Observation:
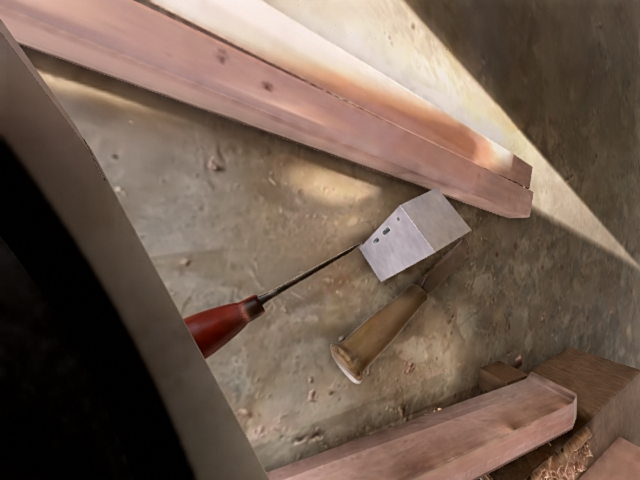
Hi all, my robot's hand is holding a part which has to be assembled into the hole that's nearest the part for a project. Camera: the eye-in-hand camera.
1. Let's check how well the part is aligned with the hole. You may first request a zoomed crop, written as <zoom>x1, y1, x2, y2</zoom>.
<zoom>310, 190, 410, 290</zoom>
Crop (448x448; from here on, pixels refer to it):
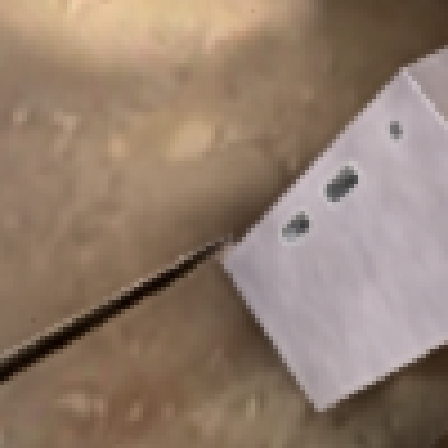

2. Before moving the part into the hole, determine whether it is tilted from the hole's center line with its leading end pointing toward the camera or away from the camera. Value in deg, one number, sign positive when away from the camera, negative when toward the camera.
-0.5

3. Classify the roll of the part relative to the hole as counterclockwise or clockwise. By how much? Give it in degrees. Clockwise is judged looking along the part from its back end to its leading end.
Unclear from this view: probably between 19.0° clockwise and 11.0° counterclockwise. A closer look or another angle would help.

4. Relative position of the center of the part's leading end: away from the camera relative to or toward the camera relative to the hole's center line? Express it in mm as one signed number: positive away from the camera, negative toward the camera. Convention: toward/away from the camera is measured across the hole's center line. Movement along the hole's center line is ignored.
-0.1
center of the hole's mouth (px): (340, 184)
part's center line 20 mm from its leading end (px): (141, 289)
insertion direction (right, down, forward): [0.85, -0.40, 0.35]
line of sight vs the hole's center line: 54.4°
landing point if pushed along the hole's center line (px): (341, 184)
